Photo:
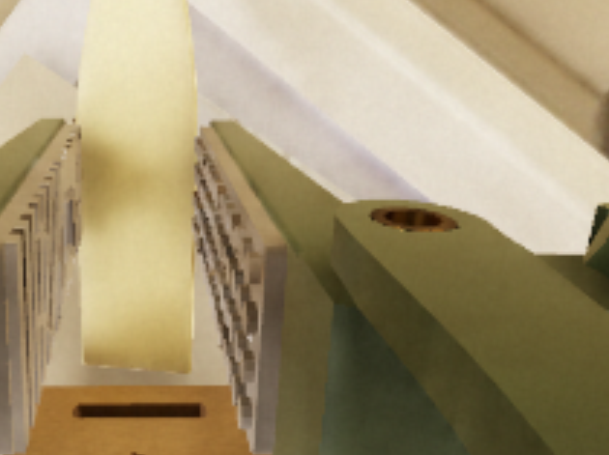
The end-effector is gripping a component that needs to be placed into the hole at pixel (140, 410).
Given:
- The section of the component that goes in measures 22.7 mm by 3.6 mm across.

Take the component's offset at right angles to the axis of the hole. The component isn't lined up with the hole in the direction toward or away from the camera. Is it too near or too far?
Too far
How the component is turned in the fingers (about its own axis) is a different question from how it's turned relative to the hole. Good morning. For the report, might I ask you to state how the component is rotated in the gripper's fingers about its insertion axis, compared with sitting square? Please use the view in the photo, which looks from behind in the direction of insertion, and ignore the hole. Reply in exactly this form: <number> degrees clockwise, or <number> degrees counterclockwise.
10 degrees clockwise
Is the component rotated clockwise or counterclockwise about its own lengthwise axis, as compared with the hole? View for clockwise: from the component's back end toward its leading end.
clockwise
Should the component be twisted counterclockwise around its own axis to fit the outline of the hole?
yes
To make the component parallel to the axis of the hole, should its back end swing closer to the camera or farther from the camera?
farther
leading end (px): [136, 367]
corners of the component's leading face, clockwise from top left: [85, 359], [192, 367], [190, 376], [81, 367]
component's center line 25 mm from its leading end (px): [137, 251]
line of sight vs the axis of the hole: 61°
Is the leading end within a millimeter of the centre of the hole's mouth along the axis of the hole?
yes
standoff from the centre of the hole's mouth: 0.5 mm
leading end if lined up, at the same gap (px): [140, 408]
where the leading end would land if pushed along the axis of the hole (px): [136, 369]
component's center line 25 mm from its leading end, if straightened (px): [137, 250]
